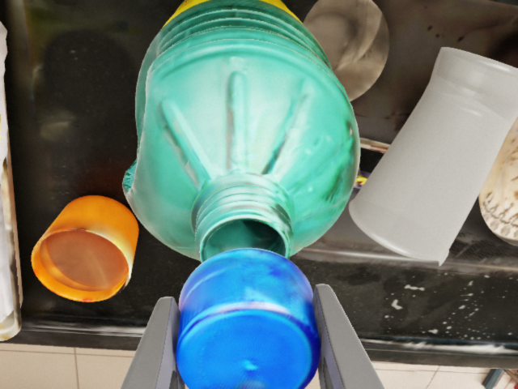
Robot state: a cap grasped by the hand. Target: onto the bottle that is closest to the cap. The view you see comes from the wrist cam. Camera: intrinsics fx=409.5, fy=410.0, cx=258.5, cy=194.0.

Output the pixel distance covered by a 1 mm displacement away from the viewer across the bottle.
2.6
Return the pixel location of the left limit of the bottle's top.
[199, 257]
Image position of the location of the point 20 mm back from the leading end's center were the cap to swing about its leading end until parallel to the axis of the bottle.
[250, 369]
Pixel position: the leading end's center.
[246, 302]
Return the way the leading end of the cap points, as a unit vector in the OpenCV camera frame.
[-0.06, -0.42, 0.91]
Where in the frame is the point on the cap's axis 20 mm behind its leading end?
[249, 362]
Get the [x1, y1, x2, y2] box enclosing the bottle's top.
[199, 217, 290, 288]
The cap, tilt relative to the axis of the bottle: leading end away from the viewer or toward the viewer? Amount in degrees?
away, 6.7 deg
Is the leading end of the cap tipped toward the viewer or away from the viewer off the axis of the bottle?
away
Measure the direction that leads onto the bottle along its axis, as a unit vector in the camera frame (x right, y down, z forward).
[-0.06, -0.52, 0.85]
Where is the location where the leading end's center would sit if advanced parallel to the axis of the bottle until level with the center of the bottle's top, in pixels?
[244, 259]
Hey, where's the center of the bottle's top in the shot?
[245, 254]
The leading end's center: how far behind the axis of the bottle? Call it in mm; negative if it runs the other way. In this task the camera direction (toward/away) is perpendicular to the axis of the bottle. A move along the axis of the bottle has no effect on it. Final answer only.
1.9
